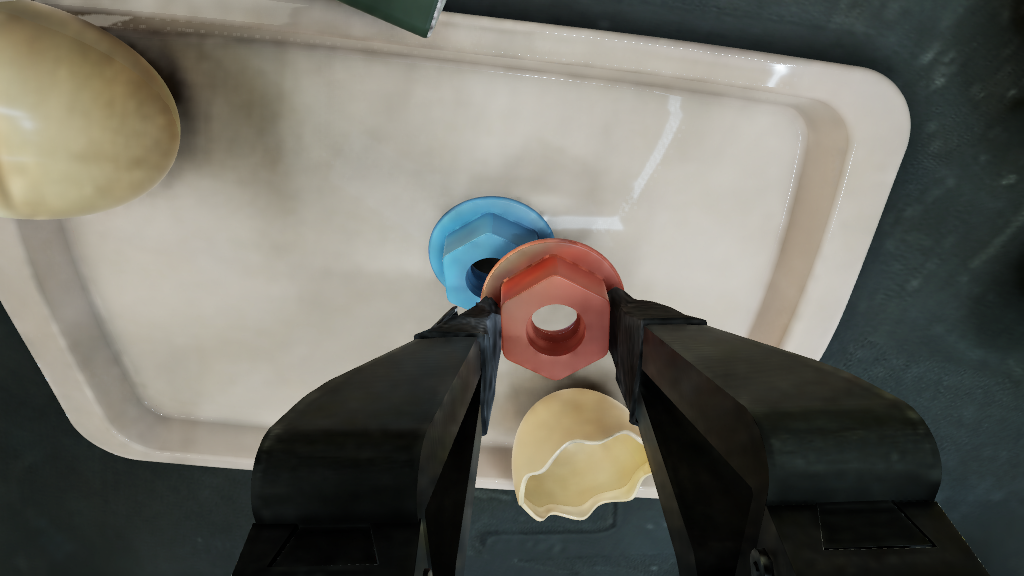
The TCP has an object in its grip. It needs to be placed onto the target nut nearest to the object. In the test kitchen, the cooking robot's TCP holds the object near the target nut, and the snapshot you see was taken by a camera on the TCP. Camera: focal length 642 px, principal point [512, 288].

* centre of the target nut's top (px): [491, 279]
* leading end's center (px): [552, 303]
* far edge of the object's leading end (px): [551, 364]
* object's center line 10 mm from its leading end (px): [554, 323]
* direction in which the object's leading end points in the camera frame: [0.00, -0.43, 0.90]
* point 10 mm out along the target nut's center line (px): [490, 303]
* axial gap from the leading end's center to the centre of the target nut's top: 10.3 mm
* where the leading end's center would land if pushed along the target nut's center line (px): [550, 278]
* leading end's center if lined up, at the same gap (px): [490, 304]
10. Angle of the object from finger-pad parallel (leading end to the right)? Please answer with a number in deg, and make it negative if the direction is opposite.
0
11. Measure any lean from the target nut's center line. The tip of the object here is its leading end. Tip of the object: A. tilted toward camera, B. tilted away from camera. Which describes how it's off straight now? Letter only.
B
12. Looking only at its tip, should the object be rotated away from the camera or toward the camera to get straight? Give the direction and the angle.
Toward the camera, 10°
